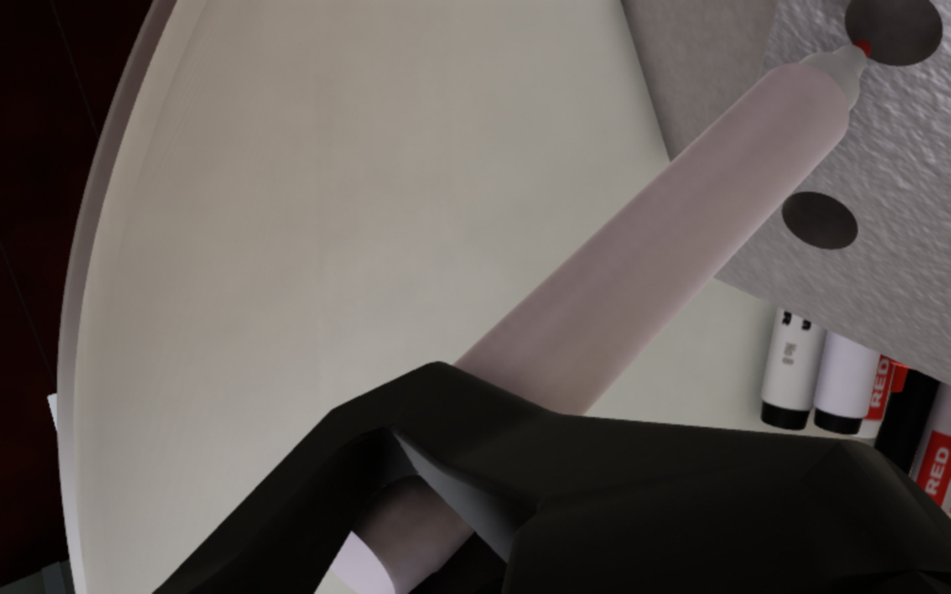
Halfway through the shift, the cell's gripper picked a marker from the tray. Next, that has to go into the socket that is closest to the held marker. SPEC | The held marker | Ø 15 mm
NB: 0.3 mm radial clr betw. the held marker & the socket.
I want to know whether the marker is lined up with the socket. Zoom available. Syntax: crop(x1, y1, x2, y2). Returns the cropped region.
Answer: crop(611, 0, 951, 340)
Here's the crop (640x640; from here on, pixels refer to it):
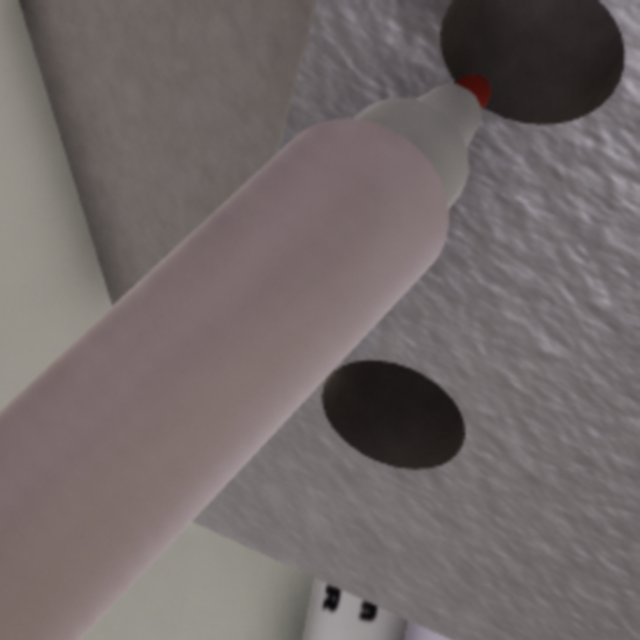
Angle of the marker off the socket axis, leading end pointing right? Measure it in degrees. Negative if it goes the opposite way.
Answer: +8
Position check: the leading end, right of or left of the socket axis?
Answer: left
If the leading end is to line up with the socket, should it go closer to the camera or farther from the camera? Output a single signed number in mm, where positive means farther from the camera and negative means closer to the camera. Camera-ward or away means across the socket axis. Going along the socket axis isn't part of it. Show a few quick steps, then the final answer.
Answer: Leading end at (482, 81), socket at (530, 49)
Gap along the axis ≈ 3.1 mm
Pushed straight in, it lands at (495, 61)
Its miss has a component of 26.2 px farther from the camera
Scale that way ≈ 9.62 px/mm
Offset = 26.2 / 9.62 = 2.7 mm
Answer: -2.7
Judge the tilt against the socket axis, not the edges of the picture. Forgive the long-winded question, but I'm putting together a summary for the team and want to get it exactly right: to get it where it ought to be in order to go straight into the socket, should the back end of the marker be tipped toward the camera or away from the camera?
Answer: Away
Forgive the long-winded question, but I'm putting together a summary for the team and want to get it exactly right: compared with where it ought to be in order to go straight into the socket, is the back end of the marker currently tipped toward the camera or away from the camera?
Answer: Toward
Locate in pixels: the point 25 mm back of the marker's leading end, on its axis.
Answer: (351, 212)
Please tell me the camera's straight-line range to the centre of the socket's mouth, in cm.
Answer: 18.9 cm
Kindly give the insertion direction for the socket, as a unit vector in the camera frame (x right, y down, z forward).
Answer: [0.54, -0.70, 0.47]
